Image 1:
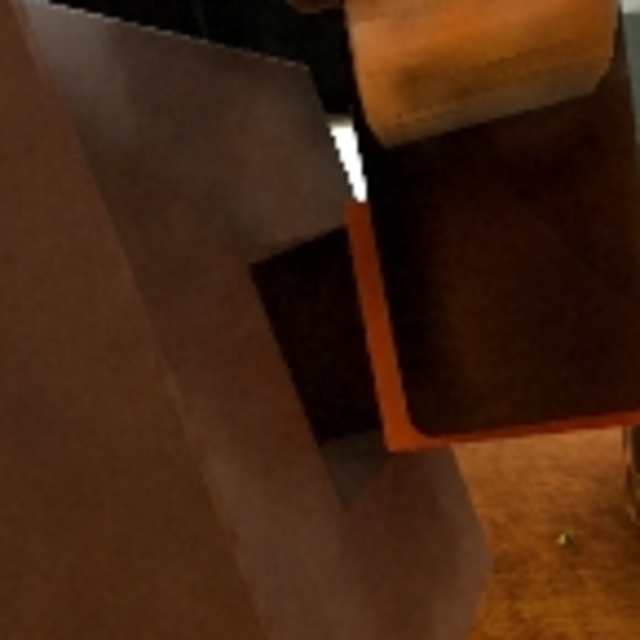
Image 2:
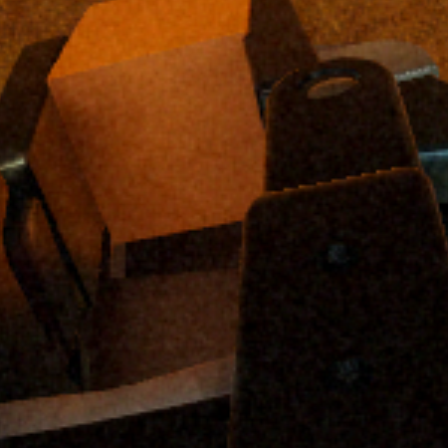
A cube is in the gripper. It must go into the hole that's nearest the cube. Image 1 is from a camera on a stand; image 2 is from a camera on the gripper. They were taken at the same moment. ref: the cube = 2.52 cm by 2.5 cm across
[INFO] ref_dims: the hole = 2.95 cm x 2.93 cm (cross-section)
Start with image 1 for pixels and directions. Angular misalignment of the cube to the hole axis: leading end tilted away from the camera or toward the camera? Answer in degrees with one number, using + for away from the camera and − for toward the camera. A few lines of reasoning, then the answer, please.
If it were straight, the cube would be seen about 68° from end-on
It's seen about 82° from end-on
Its back end leans 82 - 68 = 14° away from the camera, so its leading end points toward the camera
Final answer: -14

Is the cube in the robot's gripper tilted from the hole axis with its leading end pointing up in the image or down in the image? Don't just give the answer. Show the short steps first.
Leading end at [382, 321]
10 mm back along its center line: [471, 305]
If it were straight, that would be at [465, 294]
The difference has a component of 12.8 px down in the image
At about 9.06 px/mm, that's 12.8 / 9.06 = 1.4 mm
Its back end leans asin(1.4 / 10) = 8° that way, so its leading end points up in the image
Final answer: Up

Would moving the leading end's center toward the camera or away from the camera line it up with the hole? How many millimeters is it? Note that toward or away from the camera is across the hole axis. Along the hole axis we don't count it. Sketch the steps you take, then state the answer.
Image 1: leading end at [382, 321], hole at [346, 348]
Image 2: leading end at [209, 177], hole at [209, 198]
Let g be the gap along the axis, d the offset away from image 1's camera, and s the offset downward in image 1
s ≈ -1.8 mm
In image 1 it looks 5.0 mm out along the axis: 0.9 g + 0.43 d + 0.01 s = 5.0
In image 2 it looks 0.3 mm across the axis (right is positive): -0.99 d + 0.11 s = 0.3
Solving: g = 5.8 mm, d = -0.5 mm
Final answer: Away, 0.5 mm

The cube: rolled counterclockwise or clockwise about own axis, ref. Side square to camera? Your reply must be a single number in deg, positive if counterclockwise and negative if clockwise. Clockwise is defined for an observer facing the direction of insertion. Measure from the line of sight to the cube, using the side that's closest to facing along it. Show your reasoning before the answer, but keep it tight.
Across its leading end, its midline runs from [363, 214] to [401, 426]
Square to the camera, that would run from [364, 215] to [401, 427]
So it's rolled about 2° counterclockwise
Final answer: 2

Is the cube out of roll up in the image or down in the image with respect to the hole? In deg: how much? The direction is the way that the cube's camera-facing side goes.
Up, 6 degrees

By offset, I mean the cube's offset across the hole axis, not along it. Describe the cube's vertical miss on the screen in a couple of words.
Too far up
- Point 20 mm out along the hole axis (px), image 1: [511, 297]
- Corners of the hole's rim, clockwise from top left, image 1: [241, 251], [347, 224], [421, 418], [344, 514]
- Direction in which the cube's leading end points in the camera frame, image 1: [-0.93, 0.16, 0.33]
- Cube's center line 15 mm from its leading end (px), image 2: [179, 85]
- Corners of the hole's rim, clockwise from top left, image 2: [114, 145], [292, 131], [322, 260], [109, 279]
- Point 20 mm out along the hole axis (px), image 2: [200, 87]
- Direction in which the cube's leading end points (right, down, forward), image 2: [0.25, 0.85, 0.47]
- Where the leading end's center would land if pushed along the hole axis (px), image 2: [212, 206]
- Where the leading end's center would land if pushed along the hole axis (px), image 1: [339, 335]
